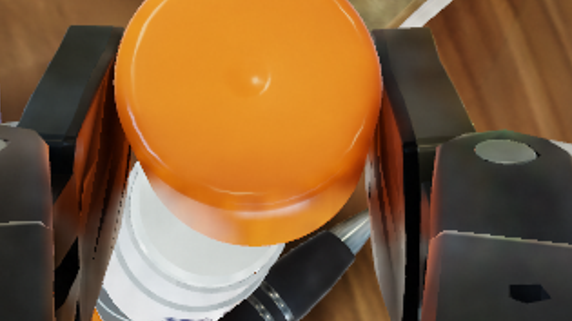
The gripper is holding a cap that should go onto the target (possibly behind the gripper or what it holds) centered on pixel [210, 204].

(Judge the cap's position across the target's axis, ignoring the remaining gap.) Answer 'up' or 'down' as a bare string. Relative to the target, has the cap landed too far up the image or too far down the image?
up

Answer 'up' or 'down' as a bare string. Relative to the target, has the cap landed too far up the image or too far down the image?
up

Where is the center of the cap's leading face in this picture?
(251, 131)

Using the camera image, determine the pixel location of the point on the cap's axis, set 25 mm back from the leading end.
(253, 76)

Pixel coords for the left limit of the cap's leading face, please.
(136, 131)

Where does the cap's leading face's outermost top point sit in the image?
(250, 21)

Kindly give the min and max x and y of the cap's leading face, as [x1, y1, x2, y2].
[136, 23, 367, 246]

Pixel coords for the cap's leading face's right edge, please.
(367, 131)

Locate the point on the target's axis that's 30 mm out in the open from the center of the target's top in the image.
(246, 157)

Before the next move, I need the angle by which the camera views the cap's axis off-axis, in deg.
13°

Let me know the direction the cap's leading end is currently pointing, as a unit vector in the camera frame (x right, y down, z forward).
[0.03, 0.37, 0.93]

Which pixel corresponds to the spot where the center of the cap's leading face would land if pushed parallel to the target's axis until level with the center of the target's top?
(210, 188)
